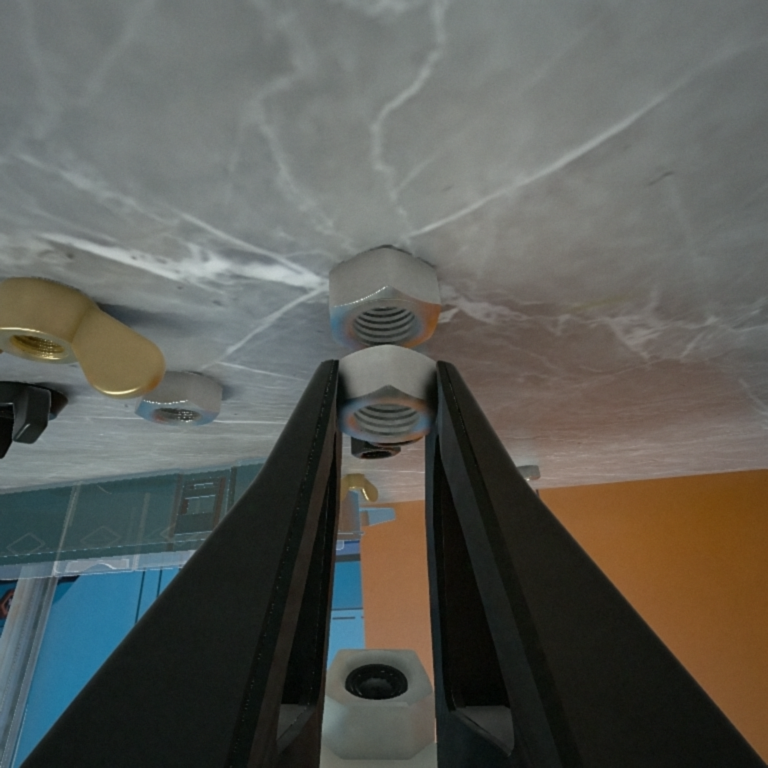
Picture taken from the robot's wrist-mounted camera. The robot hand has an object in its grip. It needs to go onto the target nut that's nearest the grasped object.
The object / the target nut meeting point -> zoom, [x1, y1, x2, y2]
[290, 250, 500, 460]
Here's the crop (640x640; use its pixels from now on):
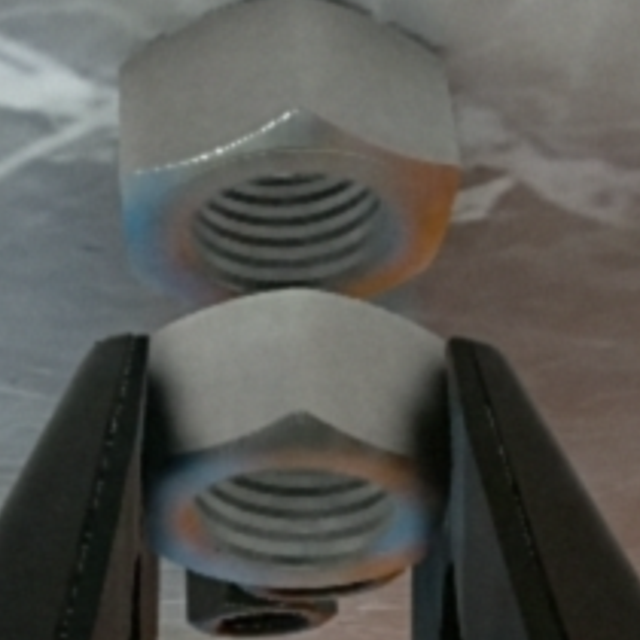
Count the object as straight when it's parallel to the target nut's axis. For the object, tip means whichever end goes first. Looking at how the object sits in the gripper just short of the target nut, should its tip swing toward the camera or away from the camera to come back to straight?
Its tip should swing 9° toward the camera.
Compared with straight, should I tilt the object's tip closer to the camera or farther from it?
Closer to the camera.
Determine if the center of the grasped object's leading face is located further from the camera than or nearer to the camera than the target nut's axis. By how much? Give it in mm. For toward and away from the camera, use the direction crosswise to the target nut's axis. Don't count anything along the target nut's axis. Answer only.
8 mm further
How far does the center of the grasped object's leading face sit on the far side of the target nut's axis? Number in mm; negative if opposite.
+8
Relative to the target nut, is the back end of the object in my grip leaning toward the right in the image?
No
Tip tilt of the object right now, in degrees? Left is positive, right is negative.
-4°
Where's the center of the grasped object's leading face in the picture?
(294, 382)
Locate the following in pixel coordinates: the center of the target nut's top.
(288, 242)
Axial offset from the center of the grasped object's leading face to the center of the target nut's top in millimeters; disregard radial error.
8 mm
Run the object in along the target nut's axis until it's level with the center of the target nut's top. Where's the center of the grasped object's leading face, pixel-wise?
(287, 294)
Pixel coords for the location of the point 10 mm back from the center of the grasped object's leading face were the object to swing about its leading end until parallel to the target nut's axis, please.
(305, 506)
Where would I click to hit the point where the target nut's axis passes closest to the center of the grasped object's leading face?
(296, 336)
